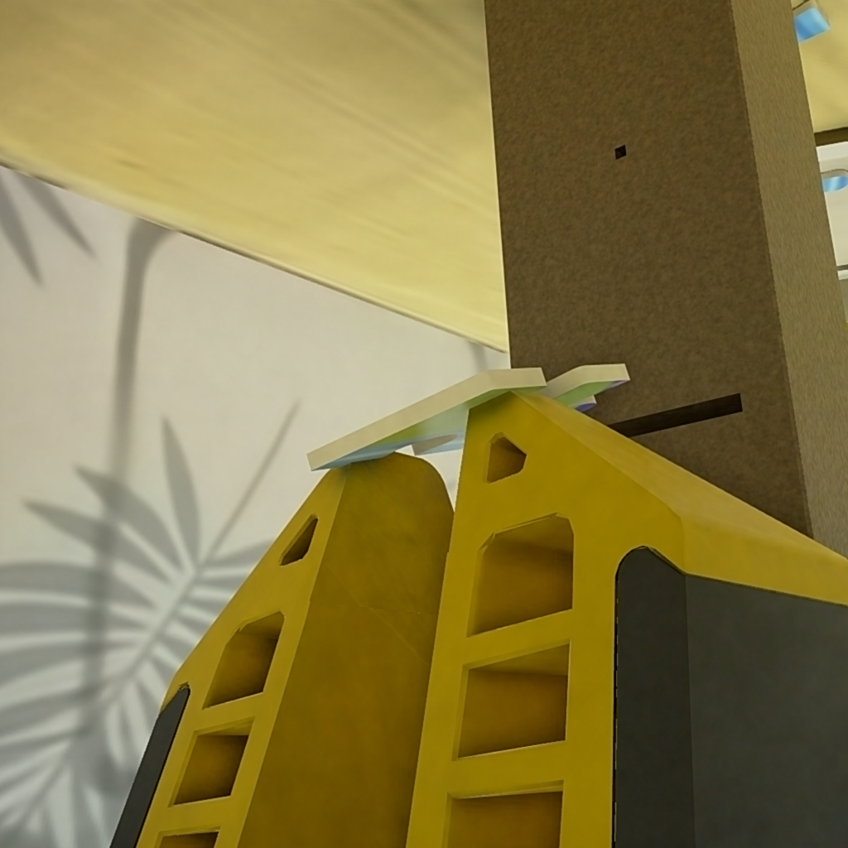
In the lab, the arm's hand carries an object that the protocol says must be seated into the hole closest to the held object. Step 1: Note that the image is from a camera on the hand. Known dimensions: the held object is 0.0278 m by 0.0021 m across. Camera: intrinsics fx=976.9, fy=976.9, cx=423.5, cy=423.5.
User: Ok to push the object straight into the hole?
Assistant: Not yet. Tilt the object's rear end 12° up in the image and 7° away from the camera, pivoting on its leading end. Roll it 7° clockwise, as seen from its rear end. Move the object 0.8 mm up in the image and 1.5 mm towards the camera. Then slide it straight in.
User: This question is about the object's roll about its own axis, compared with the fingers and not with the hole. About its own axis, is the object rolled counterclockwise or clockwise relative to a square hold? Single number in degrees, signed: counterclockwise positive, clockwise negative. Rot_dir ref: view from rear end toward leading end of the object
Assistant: -1
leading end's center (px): (579, 405)
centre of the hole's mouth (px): (651, 423)
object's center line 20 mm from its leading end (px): (496, 413)
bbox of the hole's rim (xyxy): [570, 392, 742, 450]
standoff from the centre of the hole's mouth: 17.1 mm
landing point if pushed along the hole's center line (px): (641, 425)
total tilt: 14°
